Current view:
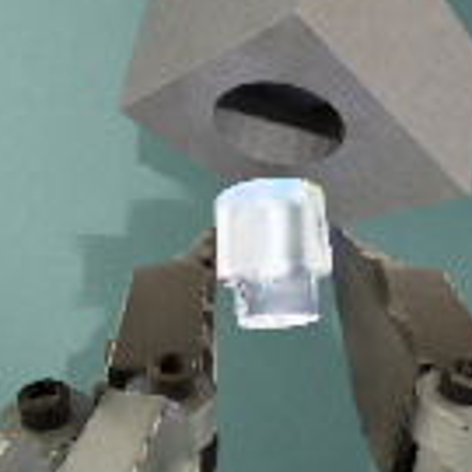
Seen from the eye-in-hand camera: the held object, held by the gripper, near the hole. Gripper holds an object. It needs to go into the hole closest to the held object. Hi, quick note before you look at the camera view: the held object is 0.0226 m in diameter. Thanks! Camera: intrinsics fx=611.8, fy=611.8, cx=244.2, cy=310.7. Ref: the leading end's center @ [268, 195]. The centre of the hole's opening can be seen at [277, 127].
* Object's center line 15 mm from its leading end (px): [274, 266]
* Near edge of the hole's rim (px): [285, 83]
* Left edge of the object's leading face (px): [214, 198]
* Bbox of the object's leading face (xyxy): [214, 173, 321, 214]
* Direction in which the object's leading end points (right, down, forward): [-0.07, -0.98, 0.19]

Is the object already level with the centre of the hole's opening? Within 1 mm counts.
No
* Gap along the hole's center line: 14.2 mm
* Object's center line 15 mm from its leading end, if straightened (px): [255, 262]
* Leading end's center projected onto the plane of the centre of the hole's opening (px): [279, 136]
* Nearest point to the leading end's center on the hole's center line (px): [266, 187]

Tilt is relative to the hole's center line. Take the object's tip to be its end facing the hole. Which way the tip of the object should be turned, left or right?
It should be turned to the right.

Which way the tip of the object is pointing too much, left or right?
It points too much to the left.

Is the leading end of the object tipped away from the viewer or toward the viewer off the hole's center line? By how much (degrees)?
Toward, 6°

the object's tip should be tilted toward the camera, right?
no

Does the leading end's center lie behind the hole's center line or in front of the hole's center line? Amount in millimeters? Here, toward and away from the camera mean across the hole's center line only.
Behind, 3.1 mm

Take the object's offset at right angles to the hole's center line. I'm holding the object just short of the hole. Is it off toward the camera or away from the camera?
It's off away from the camera.
